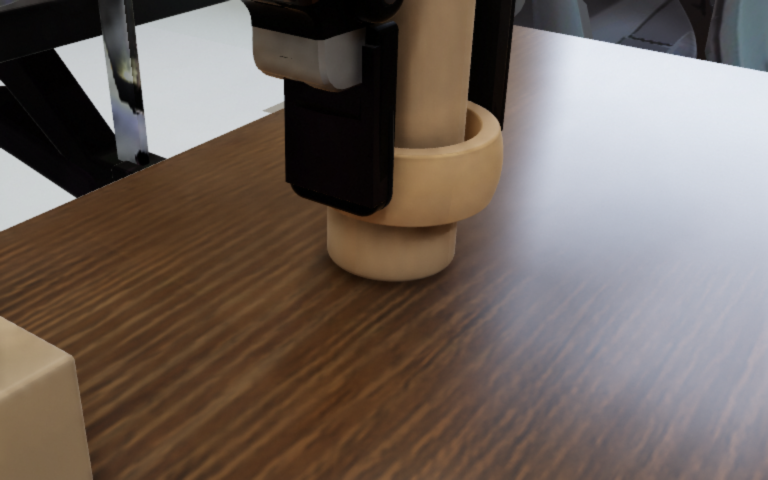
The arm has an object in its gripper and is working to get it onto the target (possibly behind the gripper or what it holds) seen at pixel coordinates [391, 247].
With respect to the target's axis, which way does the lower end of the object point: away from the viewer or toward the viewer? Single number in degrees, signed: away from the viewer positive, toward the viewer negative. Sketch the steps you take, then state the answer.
Lower end at (402, 186)
10 mm back along its center line: (405, 144)
If it were straight, that would be at (404, 144)
The difference has a component of 0.1 px toward the viewer
At about 1.74 px/mm, that's 0.1 / 1.74 = 0.1 mm
Its rear end leans asin(0.1 / 10) = 1° that way, so its lower end points away from the viewer
Answer: +1
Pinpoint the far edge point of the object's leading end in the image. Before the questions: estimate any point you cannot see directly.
(403, 150)
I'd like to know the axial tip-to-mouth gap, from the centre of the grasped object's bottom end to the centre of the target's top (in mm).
15.5 mm
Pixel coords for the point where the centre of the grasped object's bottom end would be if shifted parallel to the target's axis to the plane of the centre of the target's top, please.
(399, 247)
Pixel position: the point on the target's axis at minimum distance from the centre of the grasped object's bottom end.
(393, 185)
